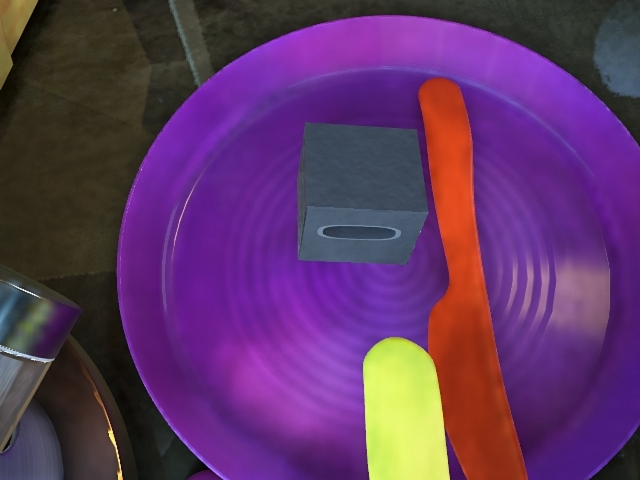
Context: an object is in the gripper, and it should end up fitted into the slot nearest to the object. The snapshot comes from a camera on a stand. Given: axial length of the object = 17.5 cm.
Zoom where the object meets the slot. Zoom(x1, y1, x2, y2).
zoom(220, 160, 540, 480)
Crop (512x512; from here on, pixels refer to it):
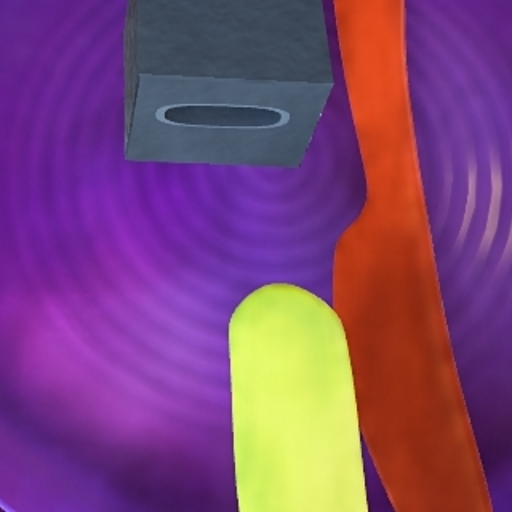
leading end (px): (278, 284)
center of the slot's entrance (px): (222, 116)
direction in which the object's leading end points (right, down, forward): [-0.07, -0.85, 0.53]
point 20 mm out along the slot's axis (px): (229, 213)
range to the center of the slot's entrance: 19.4 cm
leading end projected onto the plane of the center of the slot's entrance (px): (263, 127)
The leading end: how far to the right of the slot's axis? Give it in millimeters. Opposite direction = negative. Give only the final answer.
7.1
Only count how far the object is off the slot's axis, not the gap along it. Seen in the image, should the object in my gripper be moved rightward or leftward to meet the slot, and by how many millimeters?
Leftward, 7.1 mm
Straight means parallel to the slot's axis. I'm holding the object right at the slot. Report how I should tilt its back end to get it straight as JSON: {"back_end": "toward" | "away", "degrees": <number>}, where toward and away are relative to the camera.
{"back_end": "toward", "degrees": 3}
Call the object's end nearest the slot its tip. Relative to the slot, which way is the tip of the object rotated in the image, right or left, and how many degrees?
Left, 2 degrees
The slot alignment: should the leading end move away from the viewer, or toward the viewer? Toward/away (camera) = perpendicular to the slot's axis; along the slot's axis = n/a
toward
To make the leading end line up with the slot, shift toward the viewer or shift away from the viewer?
toward
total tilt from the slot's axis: 3°
